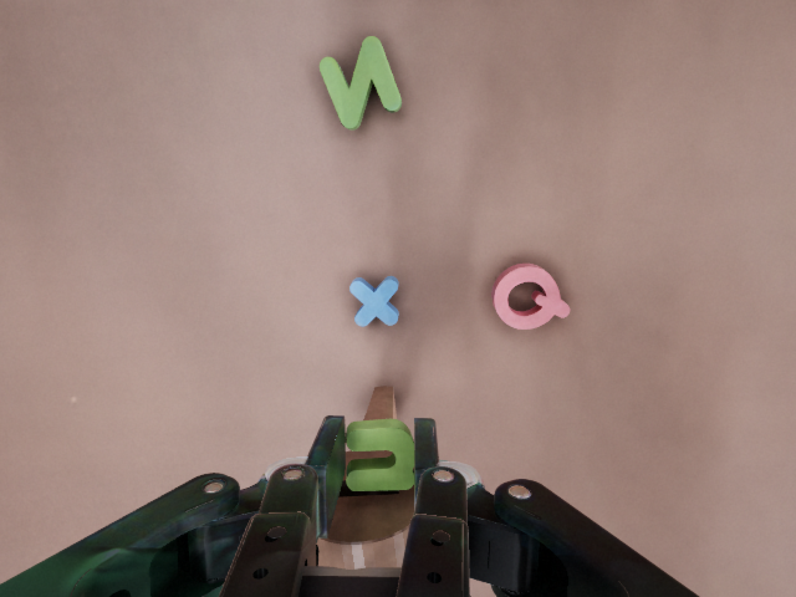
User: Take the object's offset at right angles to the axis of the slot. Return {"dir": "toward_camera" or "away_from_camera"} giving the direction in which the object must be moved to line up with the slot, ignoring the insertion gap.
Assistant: {"dir": "away_from_camera"}

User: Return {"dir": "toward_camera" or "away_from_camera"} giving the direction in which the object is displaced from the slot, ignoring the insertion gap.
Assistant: {"dir": "toward_camera"}

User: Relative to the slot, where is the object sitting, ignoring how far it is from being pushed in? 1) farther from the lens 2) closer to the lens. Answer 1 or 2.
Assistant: 2

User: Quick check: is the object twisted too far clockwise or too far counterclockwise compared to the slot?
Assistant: counterclockwise

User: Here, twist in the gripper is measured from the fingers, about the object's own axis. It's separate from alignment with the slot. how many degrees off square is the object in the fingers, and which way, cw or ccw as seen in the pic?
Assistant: 6.4° ccw

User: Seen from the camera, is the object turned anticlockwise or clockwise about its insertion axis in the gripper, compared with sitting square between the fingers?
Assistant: Anticlockwise

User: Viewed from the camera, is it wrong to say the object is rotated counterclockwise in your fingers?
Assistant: No

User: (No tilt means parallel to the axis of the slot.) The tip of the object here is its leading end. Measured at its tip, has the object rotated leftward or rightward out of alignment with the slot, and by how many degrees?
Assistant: Leftward, 4.6°

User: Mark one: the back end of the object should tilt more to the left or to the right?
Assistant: left

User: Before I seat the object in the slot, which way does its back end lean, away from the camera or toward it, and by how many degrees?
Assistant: Away from the camera, by 8.4 degrees.

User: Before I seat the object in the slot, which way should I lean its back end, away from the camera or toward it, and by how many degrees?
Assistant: Toward the camera, by 8.4 degrees.

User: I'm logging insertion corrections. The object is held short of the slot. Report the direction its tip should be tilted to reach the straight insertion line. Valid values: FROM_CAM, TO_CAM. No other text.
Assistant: FROM_CAM

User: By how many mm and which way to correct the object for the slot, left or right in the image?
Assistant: 6.0 mm left
